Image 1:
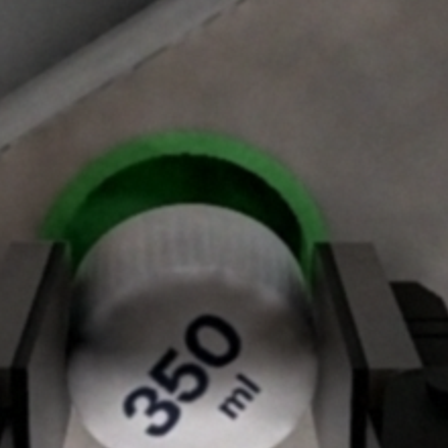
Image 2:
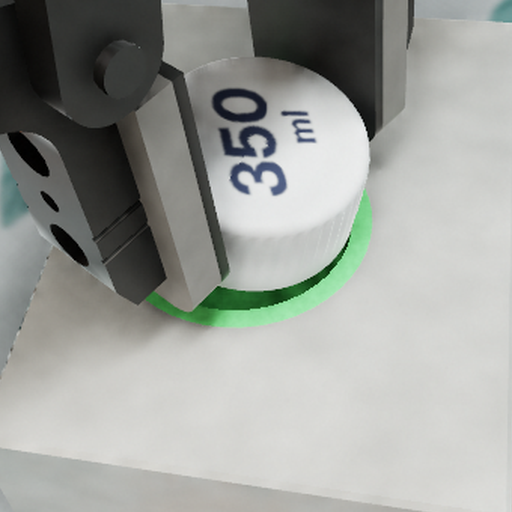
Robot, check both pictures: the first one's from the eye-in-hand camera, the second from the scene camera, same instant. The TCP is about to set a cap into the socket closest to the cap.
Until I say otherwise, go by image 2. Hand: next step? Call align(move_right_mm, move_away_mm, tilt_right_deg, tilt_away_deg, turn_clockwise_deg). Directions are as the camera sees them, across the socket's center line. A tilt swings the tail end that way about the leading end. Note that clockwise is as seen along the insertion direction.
align(-1.6, 1.1, -7, 8, 0)
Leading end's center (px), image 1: (188, 305)
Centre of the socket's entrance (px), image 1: (183, 274)
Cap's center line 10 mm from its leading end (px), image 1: (191, 355)
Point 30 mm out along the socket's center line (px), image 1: (194, 387)
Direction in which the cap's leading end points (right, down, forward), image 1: [-0.04, -0.41, 0.91]
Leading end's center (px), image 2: (249, 200)
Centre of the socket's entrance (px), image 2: (240, 218)
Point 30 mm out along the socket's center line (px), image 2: (223, 60)
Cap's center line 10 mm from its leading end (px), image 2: (255, 157)
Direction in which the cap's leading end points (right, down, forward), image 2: [-0.06, 0.54, 0.84]
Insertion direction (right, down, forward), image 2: [0.08, 0.64, 0.76]
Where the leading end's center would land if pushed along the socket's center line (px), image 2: (251, 223)
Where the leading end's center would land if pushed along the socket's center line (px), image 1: (186, 288)
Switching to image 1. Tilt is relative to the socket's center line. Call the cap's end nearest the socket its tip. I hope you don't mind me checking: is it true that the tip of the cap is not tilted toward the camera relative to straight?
No
